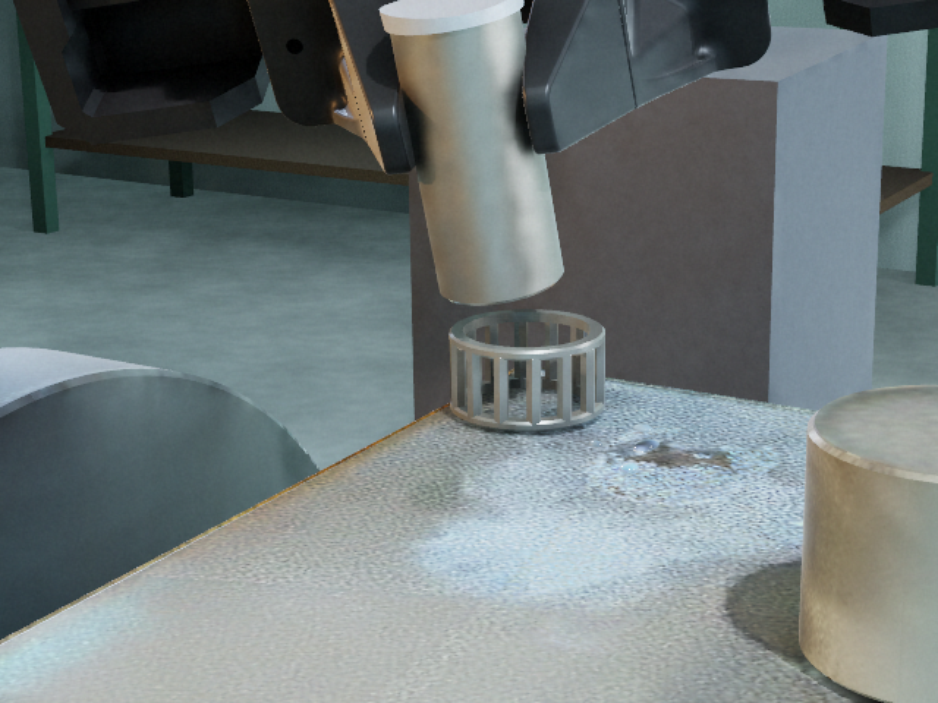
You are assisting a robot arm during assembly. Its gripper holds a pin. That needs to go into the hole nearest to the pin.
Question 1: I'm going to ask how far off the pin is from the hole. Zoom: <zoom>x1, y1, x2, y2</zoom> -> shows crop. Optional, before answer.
<zoom>280, 0, 760, 480</zoom>
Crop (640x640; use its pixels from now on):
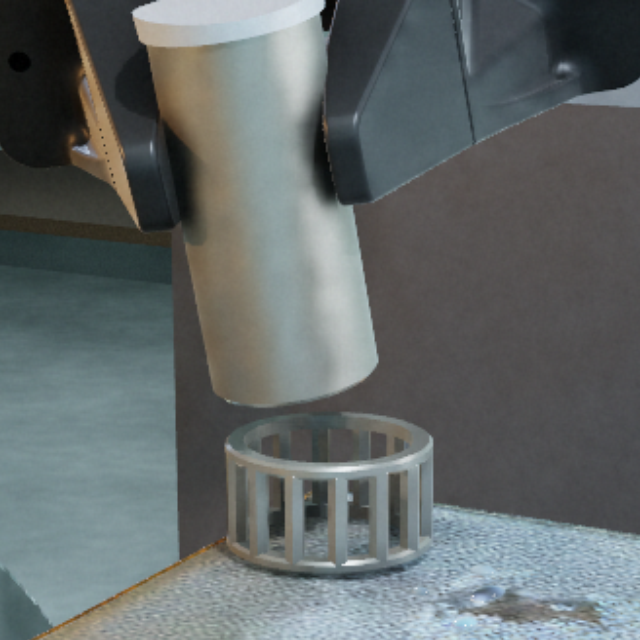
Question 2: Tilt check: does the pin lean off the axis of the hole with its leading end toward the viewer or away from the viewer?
Away
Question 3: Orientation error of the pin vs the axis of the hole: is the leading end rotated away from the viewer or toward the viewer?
Away
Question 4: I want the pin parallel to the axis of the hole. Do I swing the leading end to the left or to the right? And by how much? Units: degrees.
Left, 9°
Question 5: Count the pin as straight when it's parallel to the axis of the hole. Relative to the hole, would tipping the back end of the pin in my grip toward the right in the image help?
Yes
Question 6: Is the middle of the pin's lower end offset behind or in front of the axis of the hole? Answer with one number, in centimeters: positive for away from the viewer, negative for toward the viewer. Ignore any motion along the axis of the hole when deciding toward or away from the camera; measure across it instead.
0.0
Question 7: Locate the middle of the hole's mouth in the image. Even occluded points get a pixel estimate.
[329, 439]
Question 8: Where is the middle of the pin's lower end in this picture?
[295, 377]
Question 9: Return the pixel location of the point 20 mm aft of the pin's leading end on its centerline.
[266, 216]
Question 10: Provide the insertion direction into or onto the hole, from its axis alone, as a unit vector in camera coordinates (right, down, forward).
[0.01, 0.96, 0.28]
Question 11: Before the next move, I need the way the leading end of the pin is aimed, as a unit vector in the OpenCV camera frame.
[0.17, 0.92, 0.36]
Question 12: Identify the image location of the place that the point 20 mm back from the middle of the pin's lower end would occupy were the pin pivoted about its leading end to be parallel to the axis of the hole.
[294, 210]
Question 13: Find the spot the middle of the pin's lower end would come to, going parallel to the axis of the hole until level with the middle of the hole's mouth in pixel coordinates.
[296, 438]
